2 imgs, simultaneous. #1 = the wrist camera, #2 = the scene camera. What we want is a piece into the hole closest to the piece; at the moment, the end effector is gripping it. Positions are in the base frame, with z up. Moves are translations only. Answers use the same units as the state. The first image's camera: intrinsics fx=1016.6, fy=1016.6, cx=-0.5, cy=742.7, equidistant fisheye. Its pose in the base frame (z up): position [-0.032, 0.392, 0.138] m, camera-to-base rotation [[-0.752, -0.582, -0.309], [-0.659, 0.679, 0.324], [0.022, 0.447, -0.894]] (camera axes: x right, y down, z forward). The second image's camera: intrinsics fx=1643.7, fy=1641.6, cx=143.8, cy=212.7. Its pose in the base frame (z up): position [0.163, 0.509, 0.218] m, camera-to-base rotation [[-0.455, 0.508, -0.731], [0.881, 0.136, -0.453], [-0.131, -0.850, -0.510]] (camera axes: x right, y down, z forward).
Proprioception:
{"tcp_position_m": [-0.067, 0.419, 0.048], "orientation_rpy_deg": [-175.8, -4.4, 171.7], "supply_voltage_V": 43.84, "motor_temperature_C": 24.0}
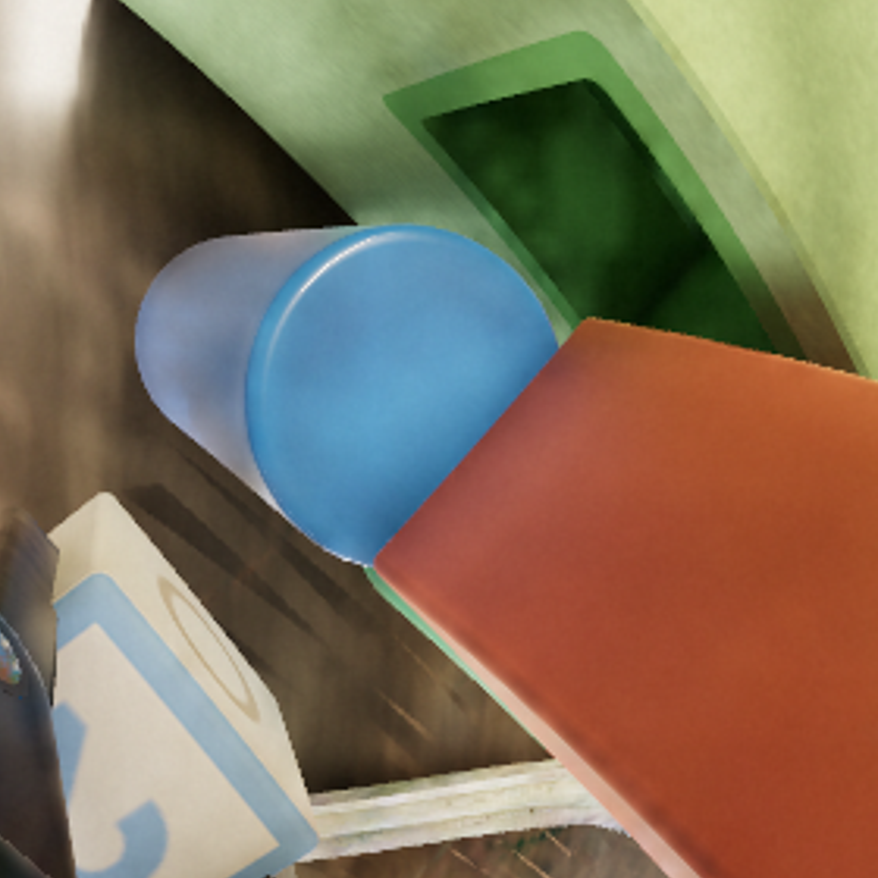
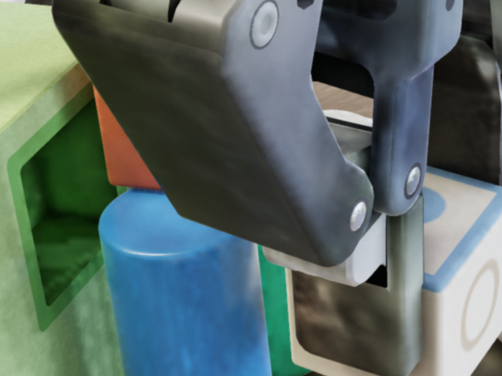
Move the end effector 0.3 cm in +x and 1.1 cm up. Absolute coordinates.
[-0.064, 0.419, 0.059]
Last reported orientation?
[-175.8, -4.4, 171.7]
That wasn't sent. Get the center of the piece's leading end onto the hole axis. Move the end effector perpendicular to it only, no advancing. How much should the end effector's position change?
[0.002, 0.000, 0.005]
